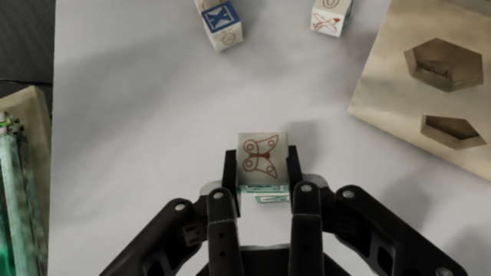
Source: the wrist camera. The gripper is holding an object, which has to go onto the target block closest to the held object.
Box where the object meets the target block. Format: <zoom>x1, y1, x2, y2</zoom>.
<zoom>220, 140, 330, 250</zoom>
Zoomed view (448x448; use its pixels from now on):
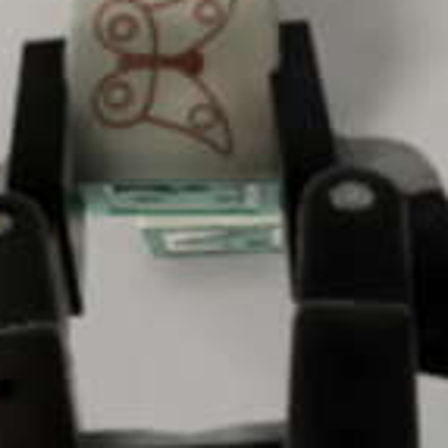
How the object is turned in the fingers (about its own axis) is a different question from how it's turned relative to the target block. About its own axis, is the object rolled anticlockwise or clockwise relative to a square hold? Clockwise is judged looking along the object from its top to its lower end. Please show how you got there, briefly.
Across its lower end, its midline runs from x=89, y=122 to x=277, y=120
Square in the fingers, that would run from x=89, y=129 to x=276, y=113
So it's rolled about 4° clockwise
Final answer: Clockwise
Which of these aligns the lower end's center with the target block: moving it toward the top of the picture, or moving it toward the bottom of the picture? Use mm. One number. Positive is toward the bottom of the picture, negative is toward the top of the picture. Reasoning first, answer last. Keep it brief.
Lower end at x=182, y=121, target block at x=215, y=144
Gap along the axis ≈ 35.2 mm
Pushed straight on, it lands at x=194, y=172
Its miss has a component of 27.7 px toward the bottom of the picture
Scale that way ≈ 5.33 px/mm
Offset = 27.7 / 5.33 = 5.2 mm
Final answer: -5.2
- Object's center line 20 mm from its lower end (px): x=176, y=89
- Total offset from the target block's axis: 6.5 mm
